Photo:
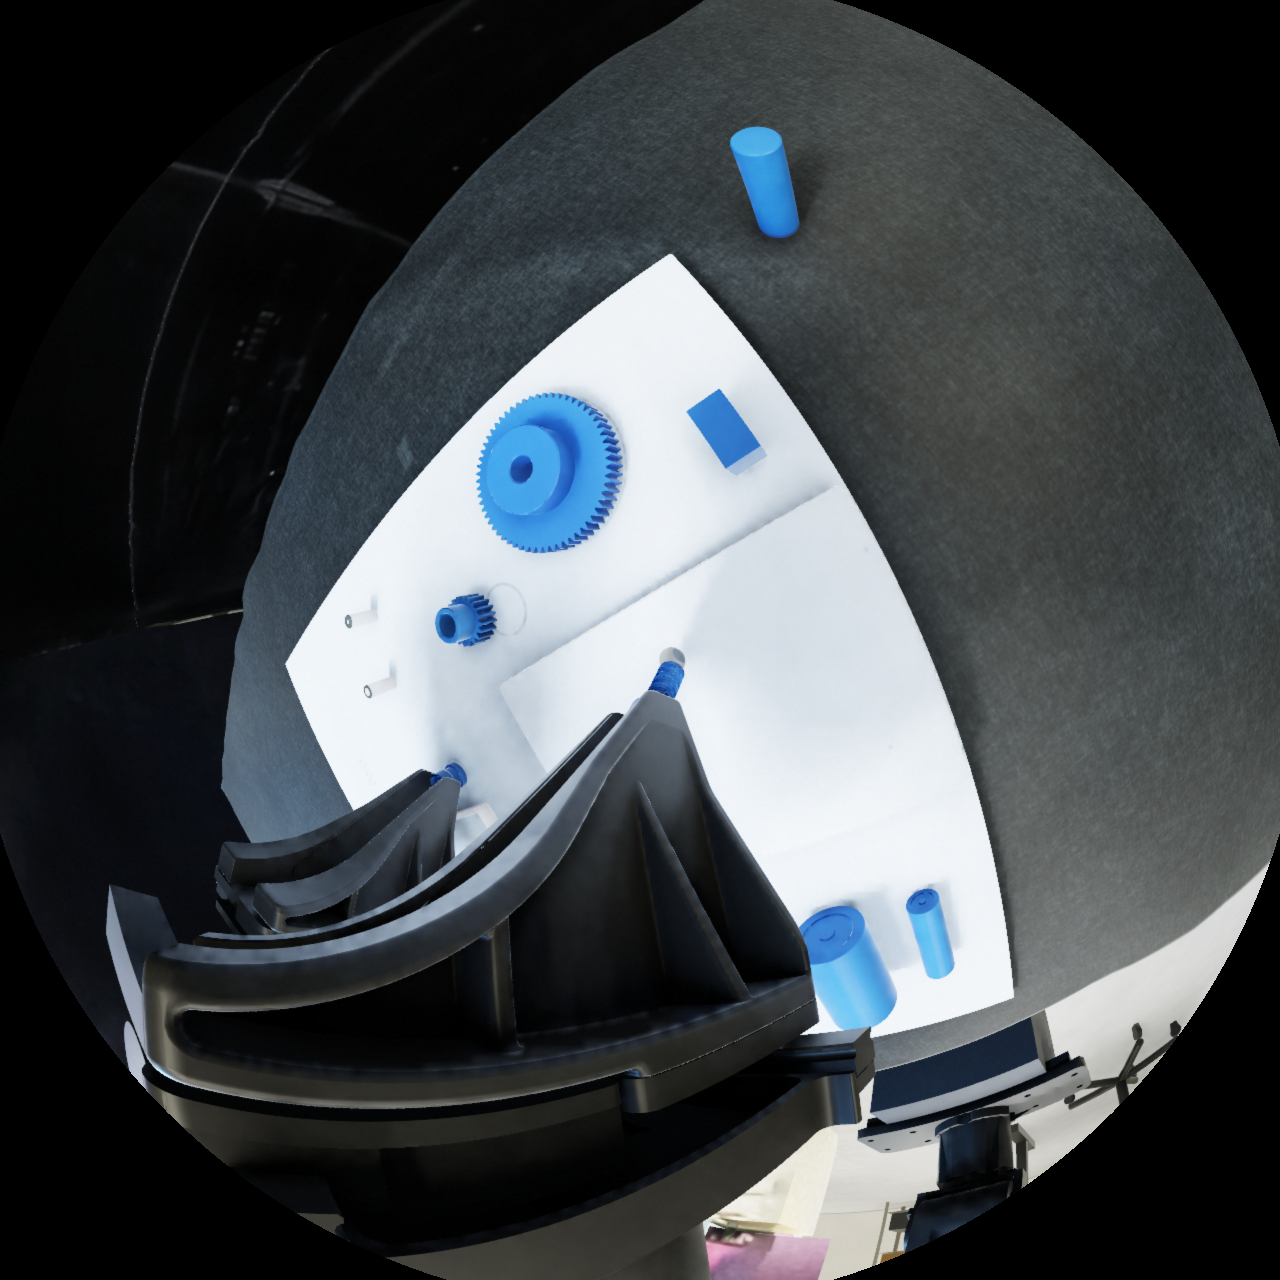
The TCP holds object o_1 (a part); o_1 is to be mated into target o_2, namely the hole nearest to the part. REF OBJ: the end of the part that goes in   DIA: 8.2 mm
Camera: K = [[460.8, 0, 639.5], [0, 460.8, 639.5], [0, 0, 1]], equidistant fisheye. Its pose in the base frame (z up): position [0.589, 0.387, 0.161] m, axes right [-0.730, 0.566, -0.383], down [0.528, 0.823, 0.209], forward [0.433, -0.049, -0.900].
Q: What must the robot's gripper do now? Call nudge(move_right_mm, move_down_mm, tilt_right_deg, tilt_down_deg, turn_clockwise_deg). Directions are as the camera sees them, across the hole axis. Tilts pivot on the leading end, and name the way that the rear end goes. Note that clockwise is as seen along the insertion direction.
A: nudge(-3.3, -0.5, -3, -20, 0)
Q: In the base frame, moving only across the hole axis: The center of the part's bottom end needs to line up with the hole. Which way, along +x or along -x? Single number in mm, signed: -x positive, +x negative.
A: -2.3
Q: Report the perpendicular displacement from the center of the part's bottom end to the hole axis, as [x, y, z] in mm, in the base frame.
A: [2.3, -2.5, 0.0]
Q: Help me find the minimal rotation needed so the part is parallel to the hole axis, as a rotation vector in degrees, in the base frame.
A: [17, -10, 0]
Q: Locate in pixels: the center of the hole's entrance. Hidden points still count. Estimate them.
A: (672, 660)
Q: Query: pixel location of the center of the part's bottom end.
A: (671, 671)
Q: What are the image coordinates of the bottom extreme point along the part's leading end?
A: (672, 681)
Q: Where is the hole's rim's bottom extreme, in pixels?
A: (671, 673)
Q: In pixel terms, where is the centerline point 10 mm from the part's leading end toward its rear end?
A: (662, 690)
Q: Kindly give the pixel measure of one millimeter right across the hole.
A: 2.9
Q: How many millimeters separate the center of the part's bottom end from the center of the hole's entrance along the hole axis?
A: 9.9 mm
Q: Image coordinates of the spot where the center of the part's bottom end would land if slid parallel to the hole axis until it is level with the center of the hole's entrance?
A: (681, 663)
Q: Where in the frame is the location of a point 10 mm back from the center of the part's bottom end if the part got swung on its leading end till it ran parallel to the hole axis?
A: (660, 680)
